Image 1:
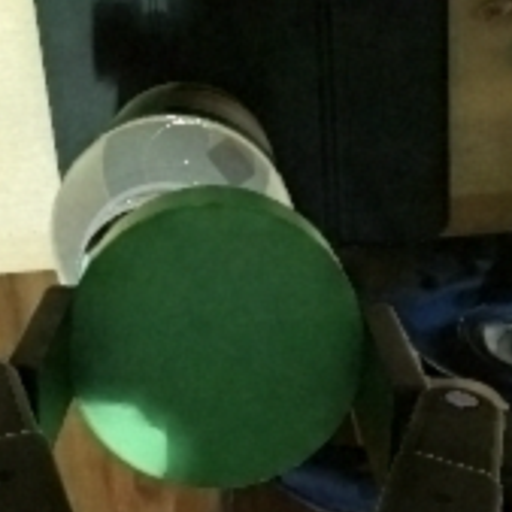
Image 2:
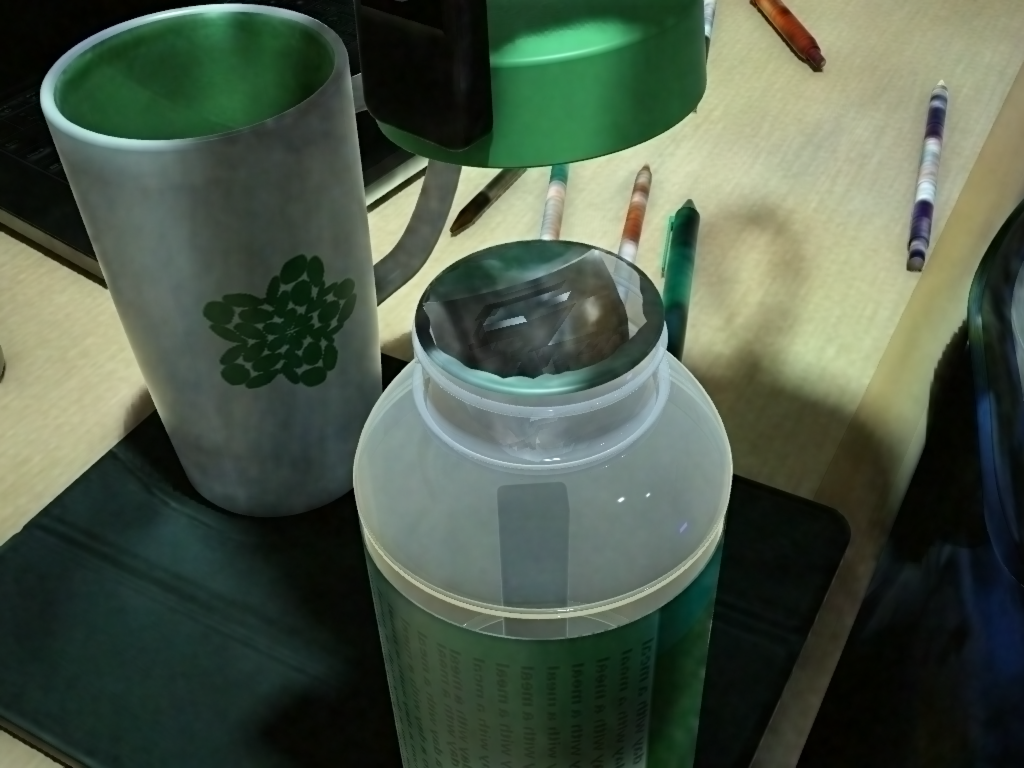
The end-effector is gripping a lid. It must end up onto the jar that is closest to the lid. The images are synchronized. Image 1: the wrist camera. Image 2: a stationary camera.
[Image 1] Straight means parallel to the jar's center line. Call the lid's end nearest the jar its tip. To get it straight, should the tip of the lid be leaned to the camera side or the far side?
Lean it 5° to the camera side.
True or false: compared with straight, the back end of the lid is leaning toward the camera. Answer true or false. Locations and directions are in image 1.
true
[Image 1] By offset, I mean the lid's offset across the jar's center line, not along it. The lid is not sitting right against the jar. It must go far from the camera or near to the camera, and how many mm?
Far from the camera, by 9.7 mm.
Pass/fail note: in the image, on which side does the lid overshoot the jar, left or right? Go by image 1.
Right
